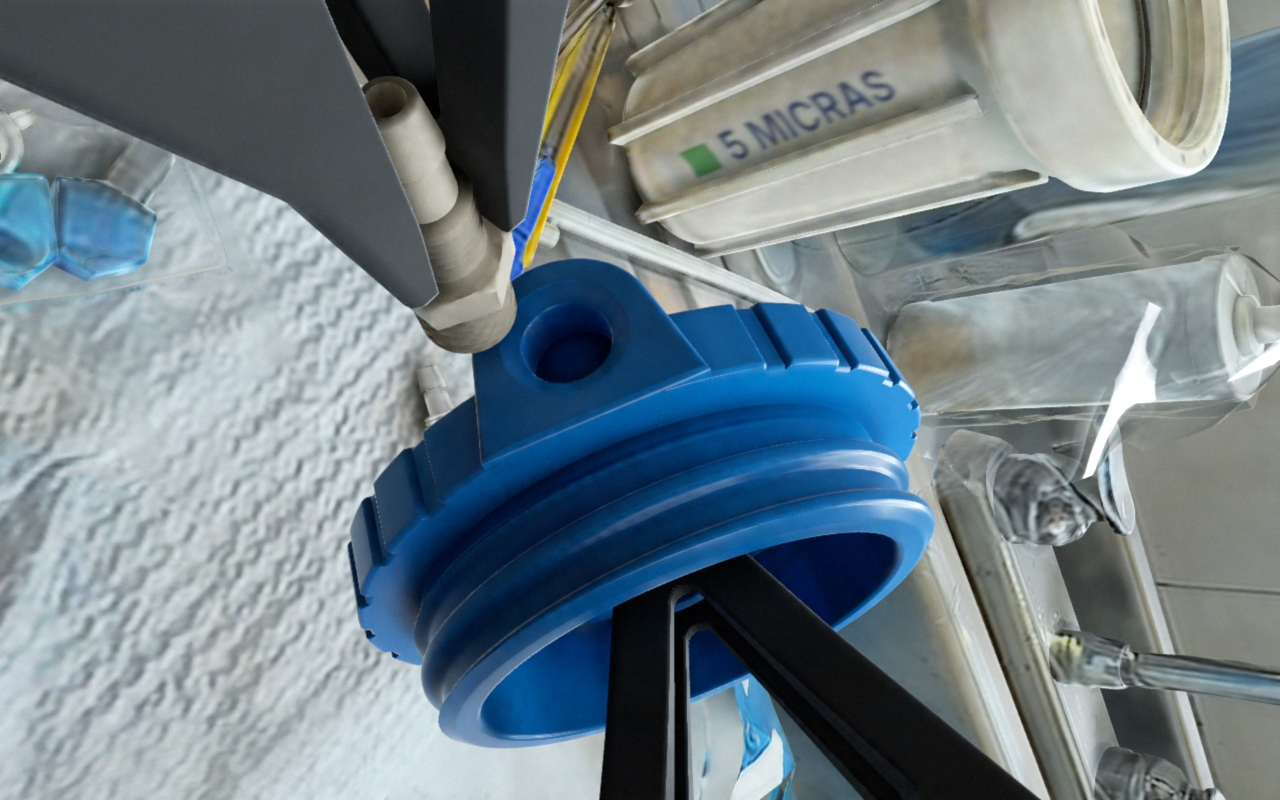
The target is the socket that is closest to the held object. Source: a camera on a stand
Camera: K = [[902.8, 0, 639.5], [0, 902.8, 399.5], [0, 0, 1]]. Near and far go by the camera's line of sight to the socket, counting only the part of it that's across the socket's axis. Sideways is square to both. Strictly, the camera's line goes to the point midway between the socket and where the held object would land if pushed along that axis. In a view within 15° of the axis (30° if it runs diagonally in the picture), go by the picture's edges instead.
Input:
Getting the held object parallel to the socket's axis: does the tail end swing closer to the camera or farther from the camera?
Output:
Farther
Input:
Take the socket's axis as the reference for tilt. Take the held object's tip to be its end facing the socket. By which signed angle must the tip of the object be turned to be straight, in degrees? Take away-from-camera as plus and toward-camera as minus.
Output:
-11.7°
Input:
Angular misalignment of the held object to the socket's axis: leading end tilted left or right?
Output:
Left
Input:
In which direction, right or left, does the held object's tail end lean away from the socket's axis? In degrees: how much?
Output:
Right, 5.1°
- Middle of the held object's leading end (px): (468, 311)
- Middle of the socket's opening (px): (563, 334)
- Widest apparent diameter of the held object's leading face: 98 px
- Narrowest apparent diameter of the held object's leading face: 86 px
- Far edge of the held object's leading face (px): (450, 272)
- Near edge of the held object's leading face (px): (488, 351)
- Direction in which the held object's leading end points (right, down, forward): [0.00, 0.34, 0.94]
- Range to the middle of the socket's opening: 13.1 cm
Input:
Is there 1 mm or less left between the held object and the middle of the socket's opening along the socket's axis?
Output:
No
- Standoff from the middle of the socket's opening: 0.81 cm
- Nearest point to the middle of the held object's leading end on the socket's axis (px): (548, 303)
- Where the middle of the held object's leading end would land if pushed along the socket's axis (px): (487, 342)
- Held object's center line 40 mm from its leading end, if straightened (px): (335, 89)
